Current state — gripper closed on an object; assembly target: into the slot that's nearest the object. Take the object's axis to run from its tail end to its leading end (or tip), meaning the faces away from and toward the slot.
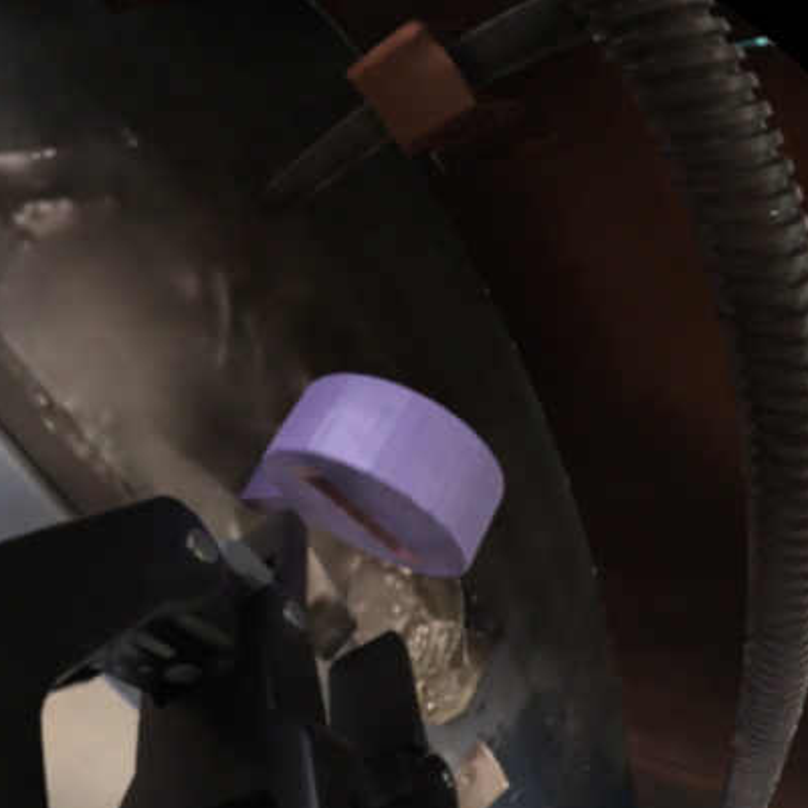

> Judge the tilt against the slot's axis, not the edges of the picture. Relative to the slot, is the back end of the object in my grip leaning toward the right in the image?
No
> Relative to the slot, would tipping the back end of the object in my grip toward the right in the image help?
Yes
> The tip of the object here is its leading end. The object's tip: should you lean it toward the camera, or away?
toward
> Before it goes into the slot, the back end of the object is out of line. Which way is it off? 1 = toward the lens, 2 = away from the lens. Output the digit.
1
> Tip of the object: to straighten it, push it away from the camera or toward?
Toward
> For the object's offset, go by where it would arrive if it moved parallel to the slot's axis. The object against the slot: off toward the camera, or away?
toward the camera
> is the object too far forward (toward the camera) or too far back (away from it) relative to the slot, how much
too far forward, 8.5 mm
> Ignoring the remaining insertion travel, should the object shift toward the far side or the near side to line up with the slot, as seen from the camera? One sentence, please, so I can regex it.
It should shift toward the far side.
